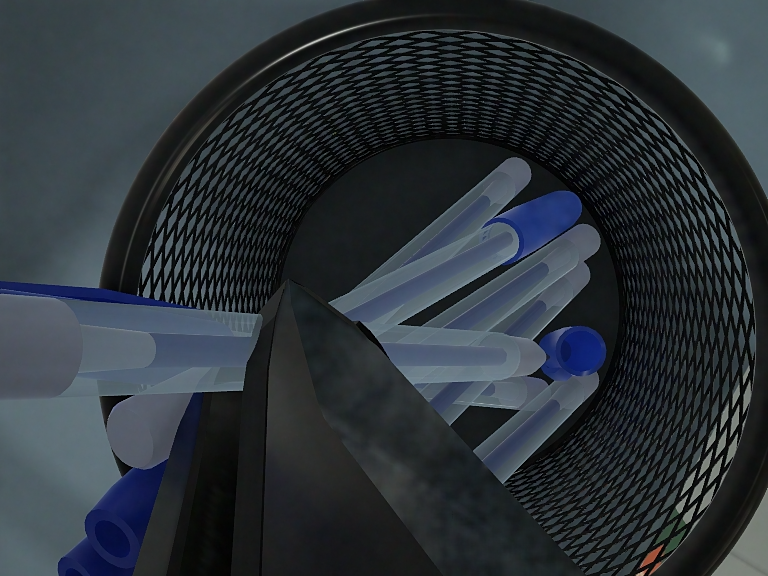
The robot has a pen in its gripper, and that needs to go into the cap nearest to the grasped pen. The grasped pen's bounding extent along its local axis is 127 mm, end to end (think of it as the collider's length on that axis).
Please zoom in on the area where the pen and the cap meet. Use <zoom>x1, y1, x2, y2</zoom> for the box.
<zoom>440, 270, 630, 460</zoom>
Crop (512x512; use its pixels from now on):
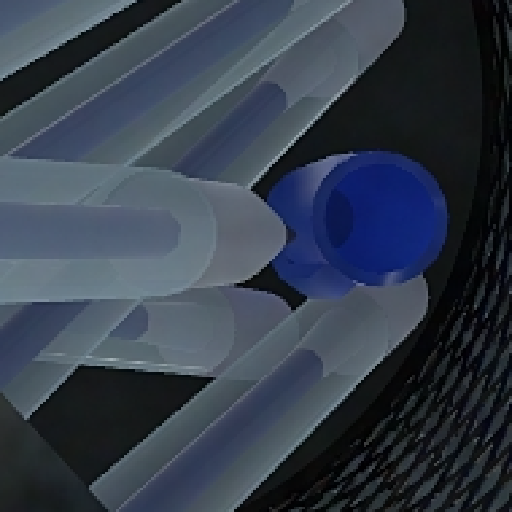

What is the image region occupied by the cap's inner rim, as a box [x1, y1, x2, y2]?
[324, 164, 435, 273]

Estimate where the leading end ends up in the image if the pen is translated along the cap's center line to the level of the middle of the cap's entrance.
(288, 234)

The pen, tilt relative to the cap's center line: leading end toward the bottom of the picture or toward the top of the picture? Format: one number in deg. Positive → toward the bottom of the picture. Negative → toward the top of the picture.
0.9

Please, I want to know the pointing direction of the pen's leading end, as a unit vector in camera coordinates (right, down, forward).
[0.48, 0.07, 0.88]

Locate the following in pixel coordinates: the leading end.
(292, 235)

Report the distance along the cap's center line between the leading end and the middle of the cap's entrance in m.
Can't tell exactly when looking along the axis: roughly 0.000 to 0.008 m. A look from the side would help.

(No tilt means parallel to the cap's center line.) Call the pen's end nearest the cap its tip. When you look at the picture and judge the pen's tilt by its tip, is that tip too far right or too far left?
The tip is too far right.

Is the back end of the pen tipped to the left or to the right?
left

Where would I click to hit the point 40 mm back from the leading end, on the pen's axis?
(53, 230)

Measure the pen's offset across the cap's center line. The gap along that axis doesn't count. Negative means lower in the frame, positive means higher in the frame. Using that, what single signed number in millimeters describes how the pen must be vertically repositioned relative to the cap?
+1 mm

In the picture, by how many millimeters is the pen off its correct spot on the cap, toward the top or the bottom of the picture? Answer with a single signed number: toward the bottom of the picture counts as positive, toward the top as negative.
+1 mm

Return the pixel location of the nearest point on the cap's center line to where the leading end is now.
(386, 218)
